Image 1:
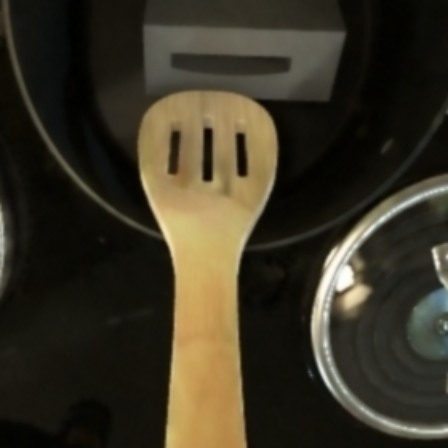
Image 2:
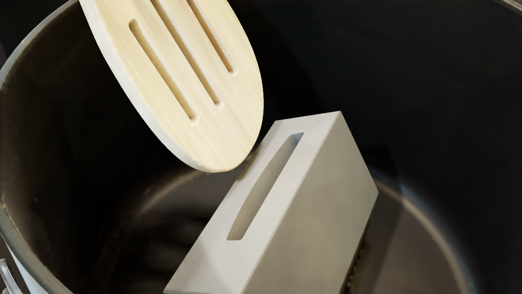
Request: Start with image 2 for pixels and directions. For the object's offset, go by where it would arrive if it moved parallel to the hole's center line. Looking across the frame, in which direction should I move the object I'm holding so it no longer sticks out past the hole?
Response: To the right.

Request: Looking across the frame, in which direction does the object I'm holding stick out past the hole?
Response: To the left.

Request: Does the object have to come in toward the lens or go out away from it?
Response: in

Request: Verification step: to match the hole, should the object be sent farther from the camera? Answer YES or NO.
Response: NO
